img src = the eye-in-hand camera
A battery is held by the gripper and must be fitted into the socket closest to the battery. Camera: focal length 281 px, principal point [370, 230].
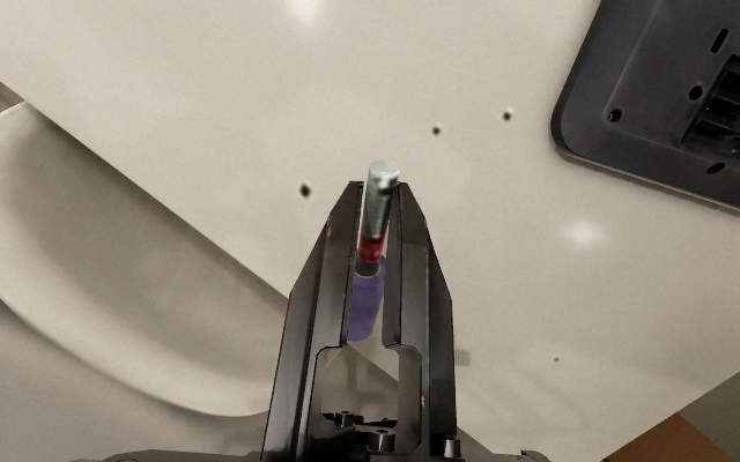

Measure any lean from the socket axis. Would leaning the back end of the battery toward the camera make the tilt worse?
Yes
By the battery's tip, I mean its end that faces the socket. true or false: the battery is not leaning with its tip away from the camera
false
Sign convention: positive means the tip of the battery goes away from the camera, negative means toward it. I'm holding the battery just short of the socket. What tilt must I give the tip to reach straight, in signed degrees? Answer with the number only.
-2
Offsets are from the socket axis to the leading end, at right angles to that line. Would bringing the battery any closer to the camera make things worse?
No
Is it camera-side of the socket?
No.
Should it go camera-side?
Yes.
